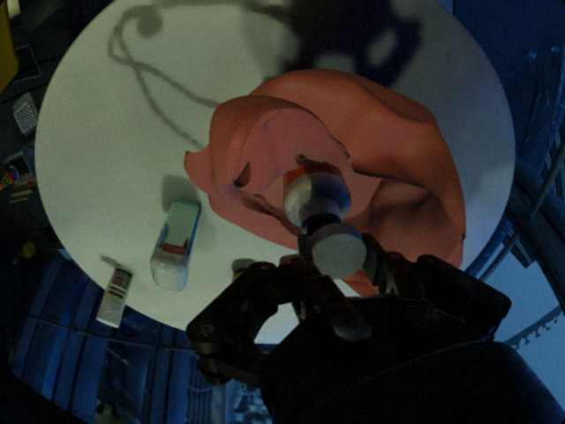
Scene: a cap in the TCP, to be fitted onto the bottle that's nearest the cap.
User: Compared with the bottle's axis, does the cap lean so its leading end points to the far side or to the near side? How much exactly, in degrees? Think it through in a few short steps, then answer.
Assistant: If it were straight, the cap would be seen about 54° from end-on
It's seen about 39° from end-on
Its tail end leans 54 - 39 = 15° to the near side, so its leading end points to the far side
Answer: far side, 15°
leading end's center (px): (334, 247)
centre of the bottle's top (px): (321, 227)
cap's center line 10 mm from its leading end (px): (337, 256)
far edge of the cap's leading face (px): (338, 267)
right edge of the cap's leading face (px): (362, 240)
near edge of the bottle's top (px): (318, 213)
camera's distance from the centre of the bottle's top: 18.0 cm
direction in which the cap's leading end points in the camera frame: [0.01, -0.48, 0.88]
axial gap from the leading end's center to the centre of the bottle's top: 20.7 mm
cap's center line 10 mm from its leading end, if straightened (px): (337, 259)
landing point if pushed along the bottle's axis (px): (330, 225)
